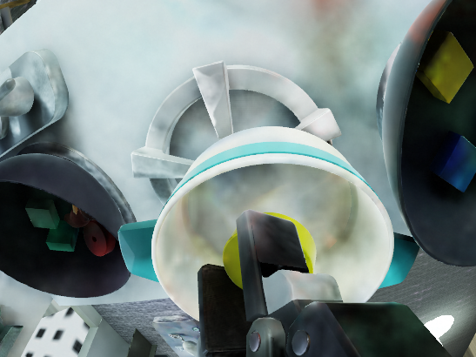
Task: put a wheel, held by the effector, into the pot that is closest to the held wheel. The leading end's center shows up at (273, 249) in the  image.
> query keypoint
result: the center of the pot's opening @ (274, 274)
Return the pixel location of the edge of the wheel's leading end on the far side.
(274, 280)
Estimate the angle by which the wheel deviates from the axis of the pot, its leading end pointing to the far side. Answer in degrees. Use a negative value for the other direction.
5
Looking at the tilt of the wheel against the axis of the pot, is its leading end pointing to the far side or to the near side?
Far side
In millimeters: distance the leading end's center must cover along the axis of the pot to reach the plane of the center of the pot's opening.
6 mm
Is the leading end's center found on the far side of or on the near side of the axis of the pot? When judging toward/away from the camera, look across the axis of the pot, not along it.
Near side
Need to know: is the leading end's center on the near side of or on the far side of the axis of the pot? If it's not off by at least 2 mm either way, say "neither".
Near side
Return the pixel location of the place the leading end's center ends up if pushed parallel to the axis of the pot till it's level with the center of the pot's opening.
(272, 240)
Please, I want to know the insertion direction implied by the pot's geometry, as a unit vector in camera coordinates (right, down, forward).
[-0.04, -0.43, 0.90]
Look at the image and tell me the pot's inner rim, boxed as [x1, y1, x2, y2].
[156, 163, 389, 337]
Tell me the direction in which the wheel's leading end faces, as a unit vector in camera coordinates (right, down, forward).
[0.23, -0.36, 0.90]
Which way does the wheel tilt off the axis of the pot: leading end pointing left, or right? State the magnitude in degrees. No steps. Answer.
16° right
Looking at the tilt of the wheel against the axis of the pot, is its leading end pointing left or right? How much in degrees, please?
16° right
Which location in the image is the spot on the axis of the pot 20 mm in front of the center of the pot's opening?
(276, 306)
